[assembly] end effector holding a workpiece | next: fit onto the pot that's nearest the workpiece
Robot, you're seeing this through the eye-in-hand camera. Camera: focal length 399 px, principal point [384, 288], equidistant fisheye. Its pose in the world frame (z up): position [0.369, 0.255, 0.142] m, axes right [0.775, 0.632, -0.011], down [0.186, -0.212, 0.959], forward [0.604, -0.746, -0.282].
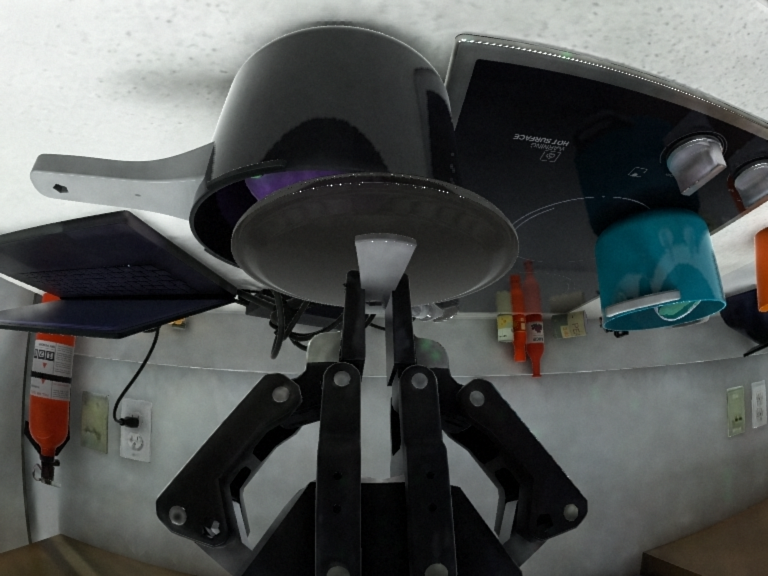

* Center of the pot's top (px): [327, 244]
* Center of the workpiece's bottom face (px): [374, 254]
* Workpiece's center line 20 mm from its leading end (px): [374, 301]
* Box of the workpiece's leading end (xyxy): [236, 170, 514, 298]
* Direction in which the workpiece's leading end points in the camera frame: [0.00, -0.94, 0.35]
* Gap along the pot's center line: 4.7 mm
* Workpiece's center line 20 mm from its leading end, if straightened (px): [373, 302]

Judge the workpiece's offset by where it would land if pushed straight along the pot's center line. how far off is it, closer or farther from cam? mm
closer, 2.5 mm

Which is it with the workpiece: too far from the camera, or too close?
Too close to the camera, 2.5 mm.

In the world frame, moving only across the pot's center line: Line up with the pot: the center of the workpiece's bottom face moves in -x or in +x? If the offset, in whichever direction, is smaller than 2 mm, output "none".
-x

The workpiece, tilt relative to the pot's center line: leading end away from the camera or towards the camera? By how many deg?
Away, 4°

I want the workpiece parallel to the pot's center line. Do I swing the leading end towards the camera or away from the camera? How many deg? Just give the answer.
Towards, 4°

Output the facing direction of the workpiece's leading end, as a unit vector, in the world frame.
[0.04, -0.06, -1.00]

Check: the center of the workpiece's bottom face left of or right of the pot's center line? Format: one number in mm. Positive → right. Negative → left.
19.4

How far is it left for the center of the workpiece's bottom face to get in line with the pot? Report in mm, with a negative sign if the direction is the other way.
19.4

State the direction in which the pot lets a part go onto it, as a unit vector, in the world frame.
[0.00, 0.00, -1.00]
